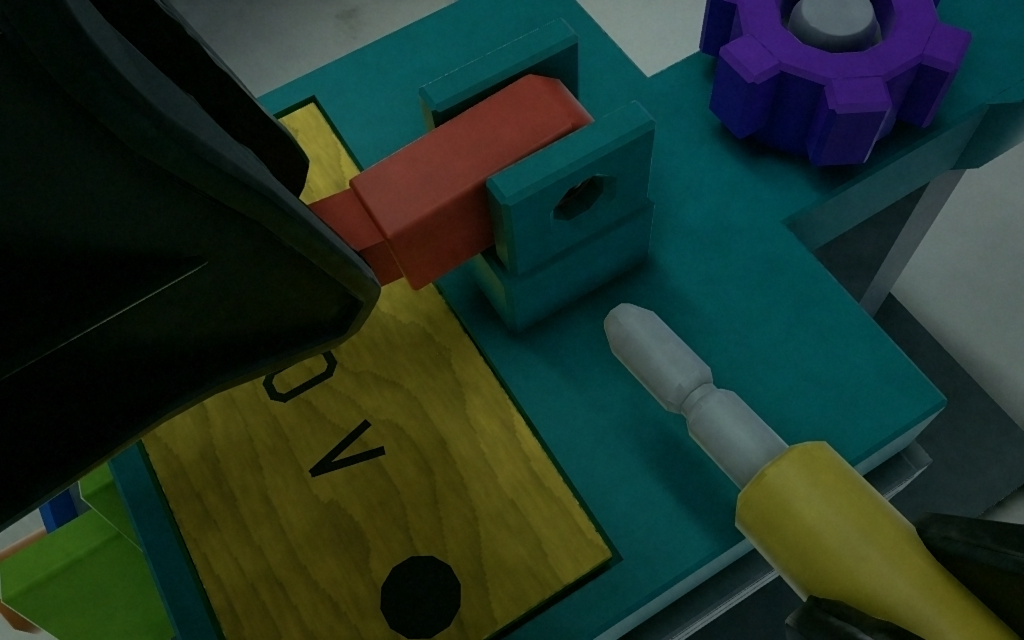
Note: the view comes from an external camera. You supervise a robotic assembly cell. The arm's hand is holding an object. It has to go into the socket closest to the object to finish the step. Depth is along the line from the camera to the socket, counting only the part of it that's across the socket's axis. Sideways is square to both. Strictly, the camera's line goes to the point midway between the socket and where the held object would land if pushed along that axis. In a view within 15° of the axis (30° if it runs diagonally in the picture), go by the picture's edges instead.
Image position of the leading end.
(615, 315)

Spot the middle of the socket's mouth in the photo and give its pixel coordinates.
(583, 203)

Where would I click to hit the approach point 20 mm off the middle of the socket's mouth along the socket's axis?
(654, 295)

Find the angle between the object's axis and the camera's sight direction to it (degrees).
63°

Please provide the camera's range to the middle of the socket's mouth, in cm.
14.4 cm

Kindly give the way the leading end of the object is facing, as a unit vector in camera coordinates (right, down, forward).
[-0.56, -0.64, 0.52]

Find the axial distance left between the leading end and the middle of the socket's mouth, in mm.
18.9 mm

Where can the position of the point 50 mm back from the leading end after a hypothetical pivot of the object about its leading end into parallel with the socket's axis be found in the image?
(832, 607)

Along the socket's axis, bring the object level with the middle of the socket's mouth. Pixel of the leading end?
(551, 227)

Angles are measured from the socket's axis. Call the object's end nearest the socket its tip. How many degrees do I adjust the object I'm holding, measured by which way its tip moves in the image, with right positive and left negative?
7°

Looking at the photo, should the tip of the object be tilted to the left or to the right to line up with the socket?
To the right.
